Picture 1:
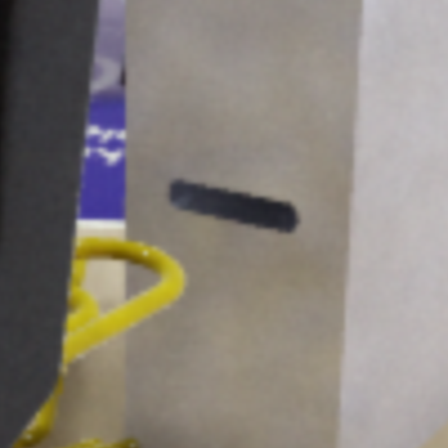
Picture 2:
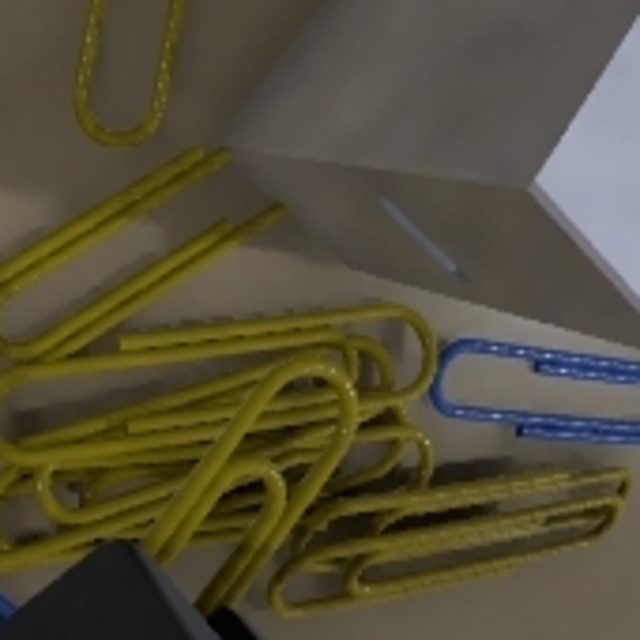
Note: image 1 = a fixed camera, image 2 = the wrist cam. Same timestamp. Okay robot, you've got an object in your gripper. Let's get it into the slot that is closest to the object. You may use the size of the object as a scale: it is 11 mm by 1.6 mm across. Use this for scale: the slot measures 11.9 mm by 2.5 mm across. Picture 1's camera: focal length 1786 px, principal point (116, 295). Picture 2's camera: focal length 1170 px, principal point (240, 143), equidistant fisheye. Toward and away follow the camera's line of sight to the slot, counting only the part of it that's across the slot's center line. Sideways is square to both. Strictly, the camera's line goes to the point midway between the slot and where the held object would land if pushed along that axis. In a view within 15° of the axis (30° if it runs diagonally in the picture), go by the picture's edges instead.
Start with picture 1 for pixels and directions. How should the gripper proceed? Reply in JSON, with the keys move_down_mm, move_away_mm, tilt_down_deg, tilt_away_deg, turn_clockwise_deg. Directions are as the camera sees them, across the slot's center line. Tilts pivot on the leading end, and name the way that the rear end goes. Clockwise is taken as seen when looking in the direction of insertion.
{"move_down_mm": 0.0, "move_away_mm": 0.3, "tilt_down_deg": 1, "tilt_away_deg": 0, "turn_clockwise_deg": -5}
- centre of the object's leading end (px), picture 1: (149, 252)
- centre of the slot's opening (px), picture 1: (232, 206)
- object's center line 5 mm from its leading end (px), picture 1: (111, 272)
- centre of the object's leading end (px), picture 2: (339, 366)
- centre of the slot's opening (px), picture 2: (423, 240)
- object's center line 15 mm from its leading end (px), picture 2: (230, 518)
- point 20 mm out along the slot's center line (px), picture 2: (282, 439)
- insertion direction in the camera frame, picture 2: [0.59, -0.77, 0.24]
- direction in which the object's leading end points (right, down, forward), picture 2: [0.59, -0.77, 0.25]
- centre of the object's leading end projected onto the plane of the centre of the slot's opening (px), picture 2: (426, 242)
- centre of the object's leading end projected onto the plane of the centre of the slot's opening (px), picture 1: (235, 204)
